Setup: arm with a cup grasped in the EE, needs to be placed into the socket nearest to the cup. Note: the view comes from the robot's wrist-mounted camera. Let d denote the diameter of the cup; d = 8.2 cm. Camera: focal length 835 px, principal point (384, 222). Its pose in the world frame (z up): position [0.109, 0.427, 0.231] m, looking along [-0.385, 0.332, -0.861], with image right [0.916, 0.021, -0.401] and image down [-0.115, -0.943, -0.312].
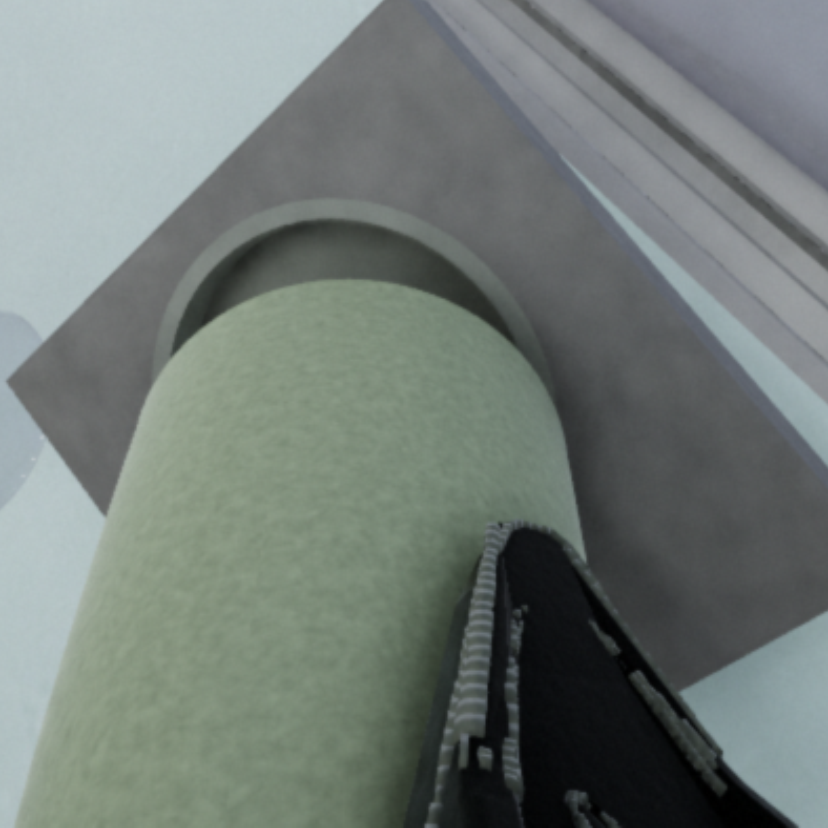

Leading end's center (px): (350, 481)
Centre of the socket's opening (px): (338, 414)
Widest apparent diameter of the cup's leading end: 433 px
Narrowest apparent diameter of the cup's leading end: 377 px
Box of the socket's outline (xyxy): [167, 219, 536, 602]
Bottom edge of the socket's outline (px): (340, 599)
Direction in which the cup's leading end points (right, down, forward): [0.00, -0.28, 0.96]
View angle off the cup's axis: 34°
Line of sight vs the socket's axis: 29°
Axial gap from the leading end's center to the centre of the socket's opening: 16.3 mm
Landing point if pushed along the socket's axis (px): (378, 449)
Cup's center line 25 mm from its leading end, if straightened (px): (294, 544)
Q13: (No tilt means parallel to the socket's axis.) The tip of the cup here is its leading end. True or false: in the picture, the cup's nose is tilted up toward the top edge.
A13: True
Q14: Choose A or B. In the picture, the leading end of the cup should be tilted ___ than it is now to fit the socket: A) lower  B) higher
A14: A
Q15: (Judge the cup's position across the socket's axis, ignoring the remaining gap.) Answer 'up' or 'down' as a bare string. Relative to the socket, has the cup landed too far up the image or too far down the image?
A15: down
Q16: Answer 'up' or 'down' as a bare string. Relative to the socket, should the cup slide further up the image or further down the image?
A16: up
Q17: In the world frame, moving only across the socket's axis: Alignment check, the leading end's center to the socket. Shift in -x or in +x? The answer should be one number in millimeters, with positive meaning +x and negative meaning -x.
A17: -7.6
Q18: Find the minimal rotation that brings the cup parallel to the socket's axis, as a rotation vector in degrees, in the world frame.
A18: [-12, -15, -6]
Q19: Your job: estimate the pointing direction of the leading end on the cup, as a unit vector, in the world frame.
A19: [-0.33, 0.58, -0.74]
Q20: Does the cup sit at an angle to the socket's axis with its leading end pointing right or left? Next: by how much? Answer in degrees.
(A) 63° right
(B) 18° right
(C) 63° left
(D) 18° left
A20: D
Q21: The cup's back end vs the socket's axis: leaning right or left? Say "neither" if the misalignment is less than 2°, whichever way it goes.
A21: Right
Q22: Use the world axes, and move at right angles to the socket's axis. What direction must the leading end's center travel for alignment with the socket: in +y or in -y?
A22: +y
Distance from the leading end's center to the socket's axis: 10.8 mm
